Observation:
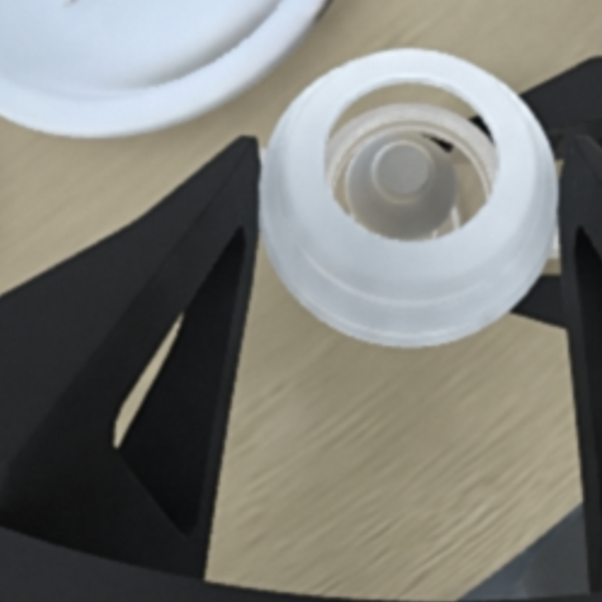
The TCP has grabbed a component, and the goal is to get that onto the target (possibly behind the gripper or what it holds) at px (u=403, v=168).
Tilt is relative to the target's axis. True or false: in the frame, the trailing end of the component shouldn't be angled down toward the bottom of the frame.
False
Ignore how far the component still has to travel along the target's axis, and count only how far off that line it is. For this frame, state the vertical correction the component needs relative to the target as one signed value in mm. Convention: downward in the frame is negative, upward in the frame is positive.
+7.4 mm
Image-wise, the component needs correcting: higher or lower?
Higher
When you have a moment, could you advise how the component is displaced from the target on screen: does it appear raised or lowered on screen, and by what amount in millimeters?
Lowered, 7.4 mm
